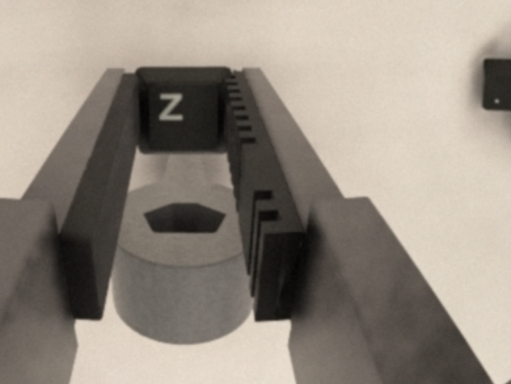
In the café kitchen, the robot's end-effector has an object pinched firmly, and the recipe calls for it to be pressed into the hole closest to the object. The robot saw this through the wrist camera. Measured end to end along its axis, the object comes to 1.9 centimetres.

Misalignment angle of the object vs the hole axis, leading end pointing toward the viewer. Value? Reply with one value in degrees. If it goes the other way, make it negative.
0
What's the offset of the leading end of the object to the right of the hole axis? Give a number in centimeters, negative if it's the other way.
-0.03
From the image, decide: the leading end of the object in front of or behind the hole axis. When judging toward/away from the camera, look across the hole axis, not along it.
in front
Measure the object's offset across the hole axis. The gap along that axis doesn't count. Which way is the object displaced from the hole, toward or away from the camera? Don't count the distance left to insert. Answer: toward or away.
toward
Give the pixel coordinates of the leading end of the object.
(183, 157)
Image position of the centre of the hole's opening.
(184, 217)
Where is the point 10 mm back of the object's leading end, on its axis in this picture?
(183, 111)
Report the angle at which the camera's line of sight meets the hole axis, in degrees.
56 degrees
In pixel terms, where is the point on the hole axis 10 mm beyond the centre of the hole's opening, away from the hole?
(185, 179)
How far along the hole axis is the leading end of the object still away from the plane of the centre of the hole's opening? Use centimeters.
1.89 cm
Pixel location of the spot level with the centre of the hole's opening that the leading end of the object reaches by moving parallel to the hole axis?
(183, 234)
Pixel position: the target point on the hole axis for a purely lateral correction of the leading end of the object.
(185, 143)
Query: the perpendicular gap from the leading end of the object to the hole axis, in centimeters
0.67 cm
